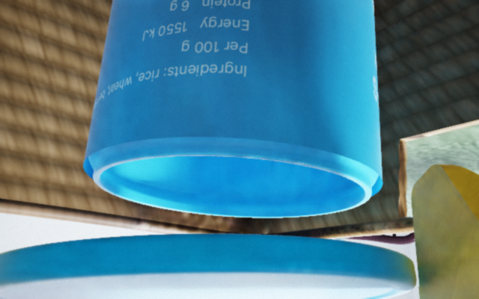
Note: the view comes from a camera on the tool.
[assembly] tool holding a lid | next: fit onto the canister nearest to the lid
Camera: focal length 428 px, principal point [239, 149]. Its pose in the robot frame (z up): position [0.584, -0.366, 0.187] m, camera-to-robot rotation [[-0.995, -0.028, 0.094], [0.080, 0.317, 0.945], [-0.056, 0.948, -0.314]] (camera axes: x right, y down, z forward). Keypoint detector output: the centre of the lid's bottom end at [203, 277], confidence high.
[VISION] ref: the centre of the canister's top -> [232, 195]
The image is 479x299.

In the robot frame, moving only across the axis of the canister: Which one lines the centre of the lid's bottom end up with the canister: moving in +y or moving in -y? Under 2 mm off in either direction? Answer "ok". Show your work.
Move right ≈ 6.7 mm, along [-0.99, 0.13, 0.00]
Move away from the camera ≈ 27.0 mm, along [0.13, 0.99, 0.00]
y: 6.7 × 0.13 + 27.0 × 0.99 = 27.6 mm
So: +y
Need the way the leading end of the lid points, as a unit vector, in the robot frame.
[0.09, 0.09, -0.99]
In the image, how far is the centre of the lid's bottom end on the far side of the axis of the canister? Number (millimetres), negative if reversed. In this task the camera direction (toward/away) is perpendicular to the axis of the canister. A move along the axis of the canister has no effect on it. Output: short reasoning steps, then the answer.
Leading end at [203, 277], canister at [232, 195]
Gap along the axis ≈ 27.7 mm
Pushed straight on, it lands at [211, 172]
Its miss has a component of 20.6 px towards the camera
Scale that way ≈ 0.76 px/mm
Offset = 20.6 / 0.76 = 27.1 mm
So: -27.1
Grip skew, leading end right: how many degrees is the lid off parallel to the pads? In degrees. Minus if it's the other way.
-1
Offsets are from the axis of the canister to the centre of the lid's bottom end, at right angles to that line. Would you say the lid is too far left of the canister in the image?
Yes
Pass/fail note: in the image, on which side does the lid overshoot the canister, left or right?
Left
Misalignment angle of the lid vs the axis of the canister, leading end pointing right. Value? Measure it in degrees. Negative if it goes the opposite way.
-4
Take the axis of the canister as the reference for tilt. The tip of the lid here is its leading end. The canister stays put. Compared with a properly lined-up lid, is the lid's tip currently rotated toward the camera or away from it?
The tip is rotated 6° away from the camera.
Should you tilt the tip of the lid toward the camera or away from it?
toward
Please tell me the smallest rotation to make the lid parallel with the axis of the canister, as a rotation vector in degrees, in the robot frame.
[-5, 5, 0]
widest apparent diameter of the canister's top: 279 px
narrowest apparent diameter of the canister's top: 62 px
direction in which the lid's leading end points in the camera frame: [-0.02, -0.91, 0.41]
